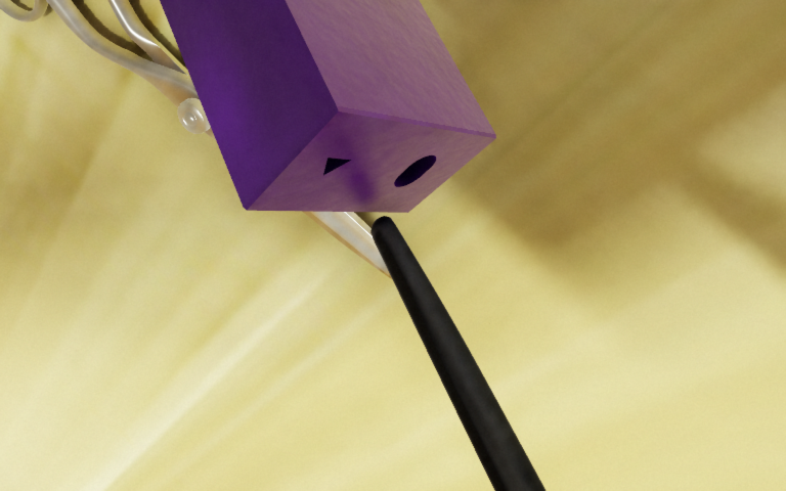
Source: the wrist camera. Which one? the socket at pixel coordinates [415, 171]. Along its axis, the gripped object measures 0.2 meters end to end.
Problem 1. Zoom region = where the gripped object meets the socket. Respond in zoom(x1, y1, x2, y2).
zoom(200, 90, 550, 440)
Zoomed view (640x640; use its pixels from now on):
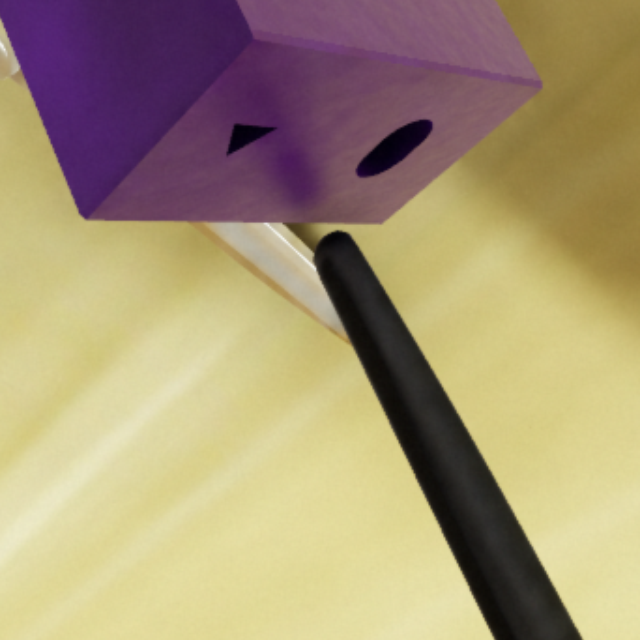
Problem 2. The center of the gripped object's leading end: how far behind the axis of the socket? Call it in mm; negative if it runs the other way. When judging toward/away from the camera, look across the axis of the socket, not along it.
5.8
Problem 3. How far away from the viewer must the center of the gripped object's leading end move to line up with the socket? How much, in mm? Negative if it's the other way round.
-5.8
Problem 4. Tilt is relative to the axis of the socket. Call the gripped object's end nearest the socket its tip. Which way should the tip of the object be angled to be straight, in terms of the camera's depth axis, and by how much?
Toward the camera, 3°
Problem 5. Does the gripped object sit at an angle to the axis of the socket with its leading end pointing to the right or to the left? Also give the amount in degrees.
Left, 2°
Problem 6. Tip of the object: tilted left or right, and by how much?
Left by 2°
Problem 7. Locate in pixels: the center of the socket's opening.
(394,149)
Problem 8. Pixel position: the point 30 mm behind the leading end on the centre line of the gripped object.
(504,575)
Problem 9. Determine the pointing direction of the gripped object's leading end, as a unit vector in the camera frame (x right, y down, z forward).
[-0.44, -0.82, 0.37]
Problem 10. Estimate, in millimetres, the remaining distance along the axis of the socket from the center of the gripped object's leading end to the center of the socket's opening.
1.7 mm
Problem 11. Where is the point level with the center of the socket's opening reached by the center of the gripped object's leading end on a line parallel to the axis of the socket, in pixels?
(317,219)
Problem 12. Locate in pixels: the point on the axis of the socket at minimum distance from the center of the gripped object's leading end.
(403,167)
